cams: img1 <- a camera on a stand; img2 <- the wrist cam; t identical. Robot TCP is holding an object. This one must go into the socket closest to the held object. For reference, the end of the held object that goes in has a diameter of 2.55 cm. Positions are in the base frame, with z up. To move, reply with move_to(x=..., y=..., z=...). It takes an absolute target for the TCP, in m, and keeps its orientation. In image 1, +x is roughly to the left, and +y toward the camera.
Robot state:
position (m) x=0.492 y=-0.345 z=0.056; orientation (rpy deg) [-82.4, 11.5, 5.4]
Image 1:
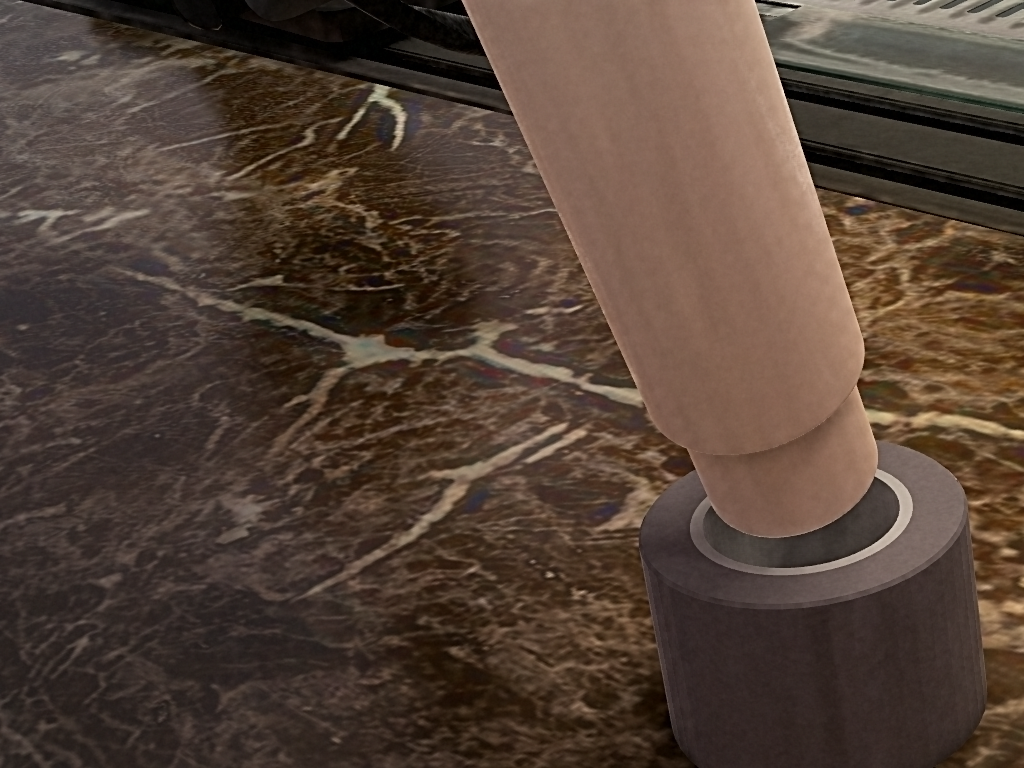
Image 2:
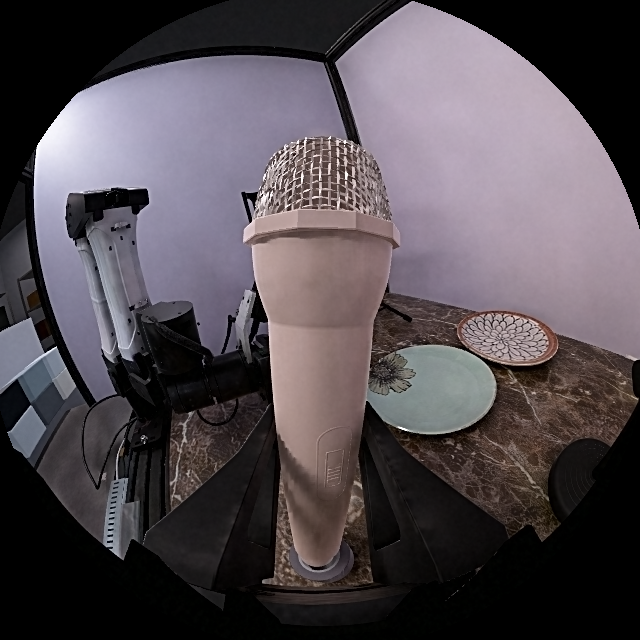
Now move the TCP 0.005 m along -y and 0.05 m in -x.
move_to(x=0.442, y=-0.350, z=0.056)
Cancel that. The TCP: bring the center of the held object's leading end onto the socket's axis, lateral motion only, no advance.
move_to(x=0.492, y=-0.345, z=0.056)
